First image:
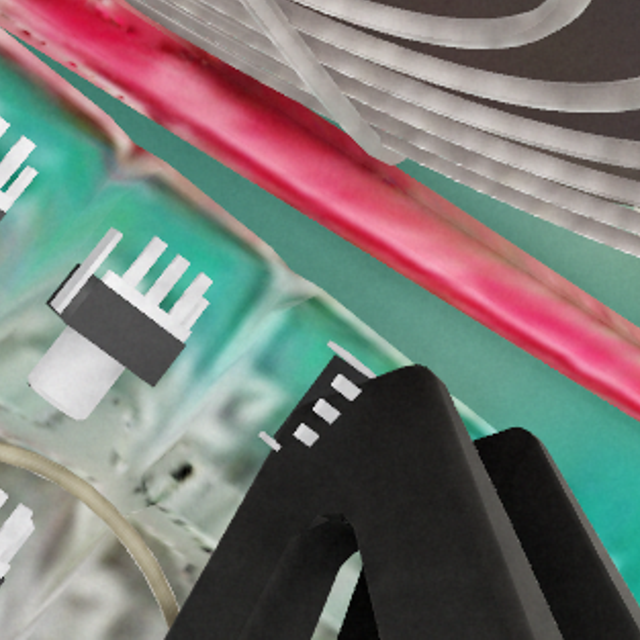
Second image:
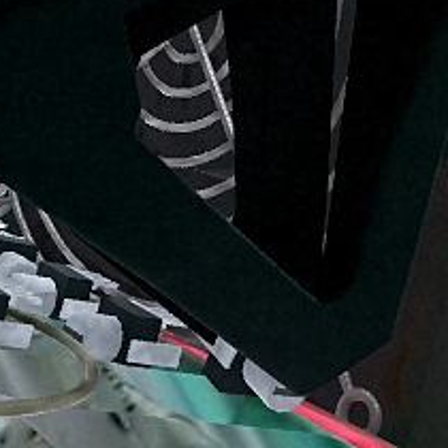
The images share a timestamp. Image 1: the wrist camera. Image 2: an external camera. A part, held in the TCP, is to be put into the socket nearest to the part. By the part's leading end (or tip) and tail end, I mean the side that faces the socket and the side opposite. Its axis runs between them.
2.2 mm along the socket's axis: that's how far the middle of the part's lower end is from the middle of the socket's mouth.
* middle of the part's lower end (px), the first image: (318, 406)
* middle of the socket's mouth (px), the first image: (291, 432)
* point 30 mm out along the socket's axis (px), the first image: (433, 542)
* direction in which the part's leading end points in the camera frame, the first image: [-0.56, -0.29, 0.78]
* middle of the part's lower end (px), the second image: (239, 384)
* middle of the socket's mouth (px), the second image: (215, 399)
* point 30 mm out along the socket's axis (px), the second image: (277, 171)
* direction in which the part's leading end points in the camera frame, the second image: [-0.37, 0.91, 0.20]
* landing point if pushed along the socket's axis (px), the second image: (235, 401)
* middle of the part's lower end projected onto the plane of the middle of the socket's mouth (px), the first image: (310, 400)

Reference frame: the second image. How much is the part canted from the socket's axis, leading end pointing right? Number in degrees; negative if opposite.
-9

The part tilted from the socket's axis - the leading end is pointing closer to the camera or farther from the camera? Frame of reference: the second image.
farther

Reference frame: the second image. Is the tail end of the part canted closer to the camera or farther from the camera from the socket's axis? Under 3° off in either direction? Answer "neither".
closer

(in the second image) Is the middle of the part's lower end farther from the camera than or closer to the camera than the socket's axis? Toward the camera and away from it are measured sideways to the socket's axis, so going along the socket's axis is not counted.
farther

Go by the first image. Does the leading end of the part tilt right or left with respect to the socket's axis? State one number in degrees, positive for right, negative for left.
-10

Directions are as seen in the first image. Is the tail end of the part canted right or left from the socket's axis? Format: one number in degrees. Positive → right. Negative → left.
+10

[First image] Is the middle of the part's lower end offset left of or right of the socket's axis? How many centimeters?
right, 0.20 cm
